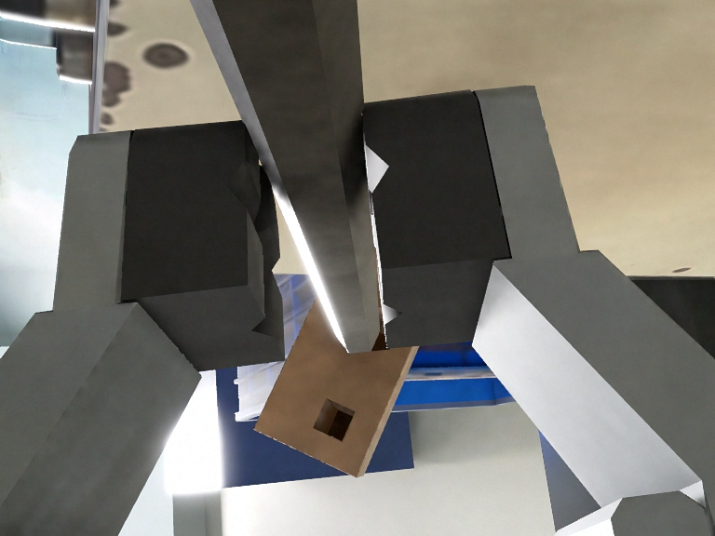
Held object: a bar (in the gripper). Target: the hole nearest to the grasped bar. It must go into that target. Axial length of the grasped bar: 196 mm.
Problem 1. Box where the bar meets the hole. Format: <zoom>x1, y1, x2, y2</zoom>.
<zoom>240, 270, 380, 410</zoom>
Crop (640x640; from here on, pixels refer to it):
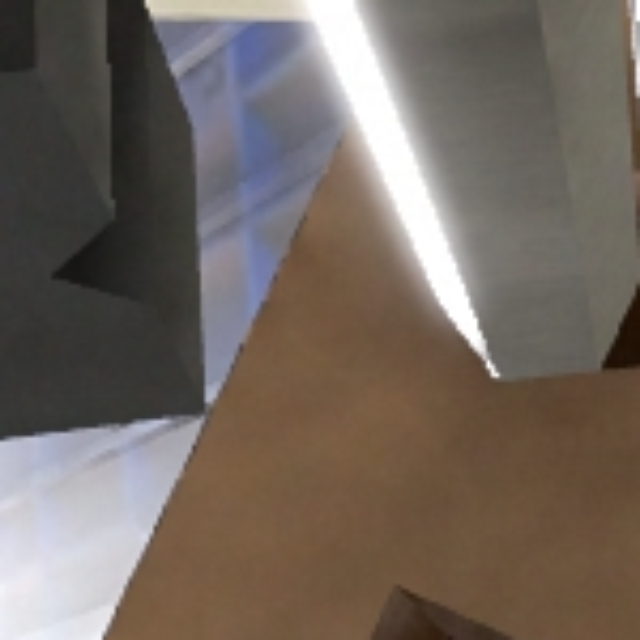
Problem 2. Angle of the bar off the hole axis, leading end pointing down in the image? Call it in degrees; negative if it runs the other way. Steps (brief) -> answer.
Leading end at [540, 289]
50 mm back along its center line: [481, 57]
If it were straight, that would be at [466, 38]
The difference has a component of 18.8 px down in the image
At about 26.95 px/mm, that's 18.8 / 26.95 = 0.7 mm
Its tail end leans asin(0.7 / 50) = 1° that way, so its leading end points up in the image
=> -1
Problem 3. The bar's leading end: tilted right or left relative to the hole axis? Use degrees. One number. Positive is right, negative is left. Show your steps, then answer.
Leading end at [540, 289]
50 mm back along its center line: [481, 57]
If it were straight, that would be at [466, 38]
The difference has a component of 15.8 px right
At about 27.97 px/mm, that's 15.8 / 27.97 = 0.6 mm
Its tail end leans asin(0.6 / 50) = 1° that way, so its leading end points left
=> -1
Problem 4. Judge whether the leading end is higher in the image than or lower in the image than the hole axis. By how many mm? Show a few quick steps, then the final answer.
Leading end at [540, 289], hole at [615, 270]
Gap along the axis ≈ 13.8 mm
Pushed straight in, it lands at [553, 334]
Its miss has a component of 63.5 px down in the image
Scale that way ≈ 17.97 px/mm
Offset = 63.5 / 17.97 = 3.5 mm
=> 3.5 mm lower
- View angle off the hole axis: 11°
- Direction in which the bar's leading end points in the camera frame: [0.04, 0.26, 0.97]
